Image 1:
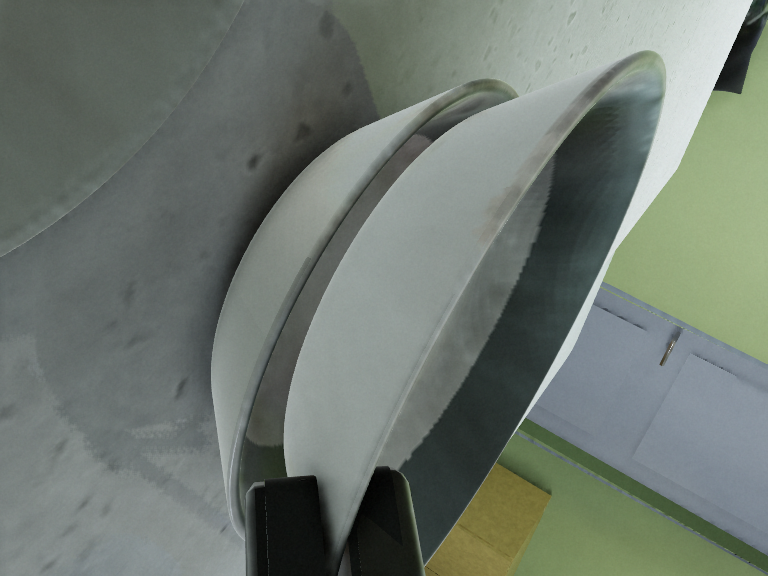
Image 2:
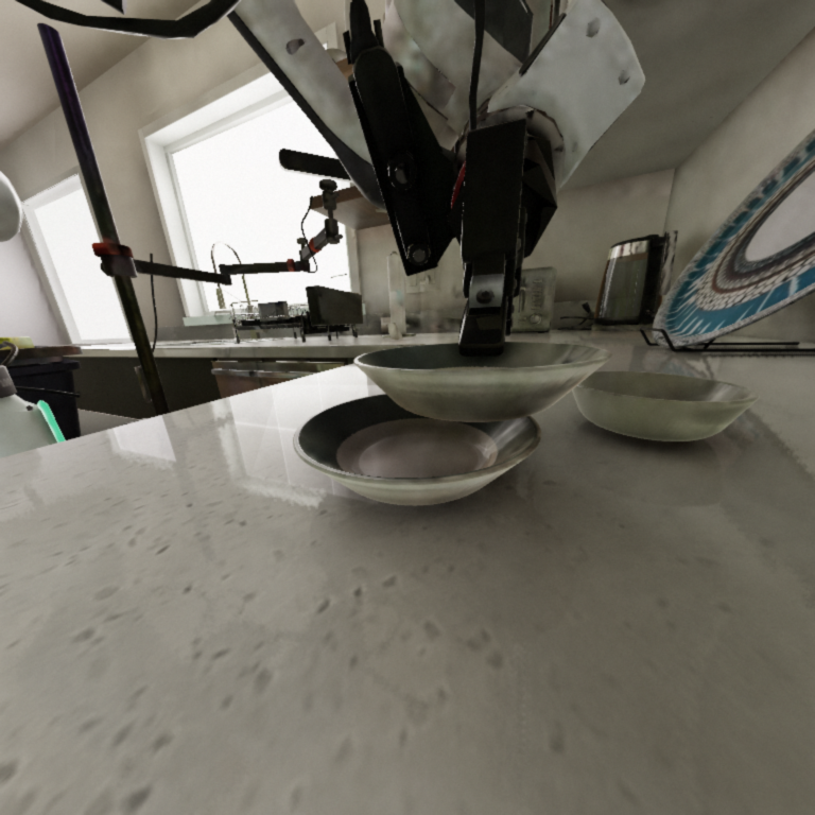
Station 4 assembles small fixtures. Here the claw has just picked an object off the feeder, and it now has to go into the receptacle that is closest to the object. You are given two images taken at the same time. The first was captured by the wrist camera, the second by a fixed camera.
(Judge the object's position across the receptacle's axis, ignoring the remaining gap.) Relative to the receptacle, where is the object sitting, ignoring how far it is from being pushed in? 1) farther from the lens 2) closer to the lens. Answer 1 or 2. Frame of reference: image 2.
1
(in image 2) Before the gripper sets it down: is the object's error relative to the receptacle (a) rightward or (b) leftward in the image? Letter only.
a
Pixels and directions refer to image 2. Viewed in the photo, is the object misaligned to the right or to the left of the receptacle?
Right
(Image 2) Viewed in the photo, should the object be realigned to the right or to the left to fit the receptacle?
Left
